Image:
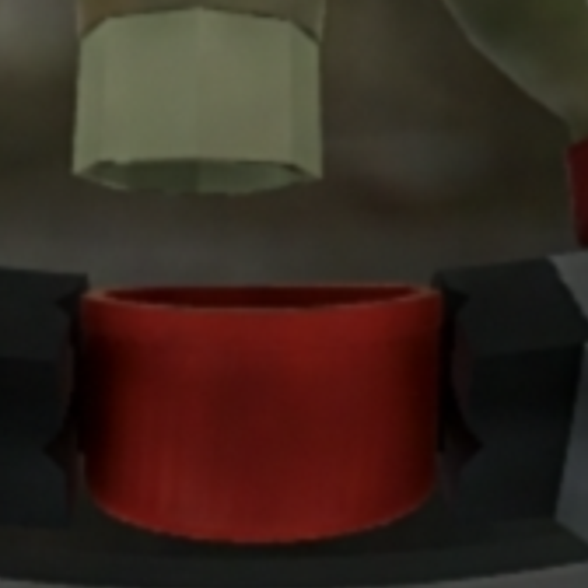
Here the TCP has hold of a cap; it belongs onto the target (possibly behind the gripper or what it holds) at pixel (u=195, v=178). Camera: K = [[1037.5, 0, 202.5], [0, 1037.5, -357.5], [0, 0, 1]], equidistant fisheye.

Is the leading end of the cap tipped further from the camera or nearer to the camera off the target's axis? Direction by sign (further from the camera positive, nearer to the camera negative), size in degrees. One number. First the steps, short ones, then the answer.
If it were straight, the cap would be seen about 87° from end-on
It's seen about 94° from end-on
Its back end leans 94 - 87 = 7° further from the camera, so its leading end points nearer to the camera
So: -7
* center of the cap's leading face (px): (261, 295)
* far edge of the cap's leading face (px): (256, 285)
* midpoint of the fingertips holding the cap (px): (259, 332)
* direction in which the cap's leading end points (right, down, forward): [0.01, -0.85, 0.53]
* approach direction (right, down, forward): [0.02, -0.78, 0.63]
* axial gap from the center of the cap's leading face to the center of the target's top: 13.4 mm
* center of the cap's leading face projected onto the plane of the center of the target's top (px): (261, 150)
